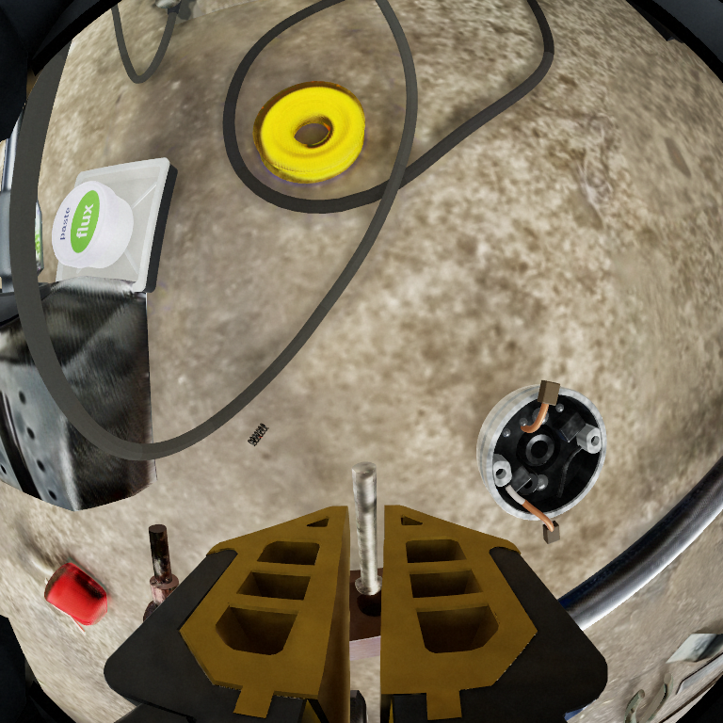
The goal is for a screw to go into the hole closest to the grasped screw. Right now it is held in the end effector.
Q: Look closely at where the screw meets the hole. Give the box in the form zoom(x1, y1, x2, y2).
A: zoom(330, 530, 430, 630)
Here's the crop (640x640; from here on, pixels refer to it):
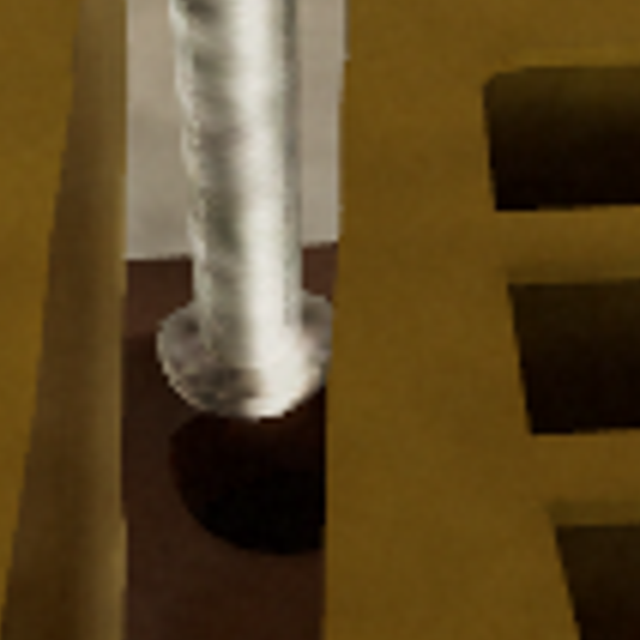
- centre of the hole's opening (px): (290, 468)
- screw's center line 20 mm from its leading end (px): (245, 201)
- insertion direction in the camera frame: [0.06, 0.84, 0.55]
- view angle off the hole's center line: 19 degrees
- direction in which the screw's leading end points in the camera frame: [0.04, 0.85, 0.52]
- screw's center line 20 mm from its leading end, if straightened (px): (237, 212)
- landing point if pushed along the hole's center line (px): (255, 383)
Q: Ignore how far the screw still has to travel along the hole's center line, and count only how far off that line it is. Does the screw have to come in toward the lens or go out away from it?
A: in
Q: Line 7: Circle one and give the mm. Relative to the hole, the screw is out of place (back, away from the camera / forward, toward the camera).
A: Back, away from the camera, 5.4 mm
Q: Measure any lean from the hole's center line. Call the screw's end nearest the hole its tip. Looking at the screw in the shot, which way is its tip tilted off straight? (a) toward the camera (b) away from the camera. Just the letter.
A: a
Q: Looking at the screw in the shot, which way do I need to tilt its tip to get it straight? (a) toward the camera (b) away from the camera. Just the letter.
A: b
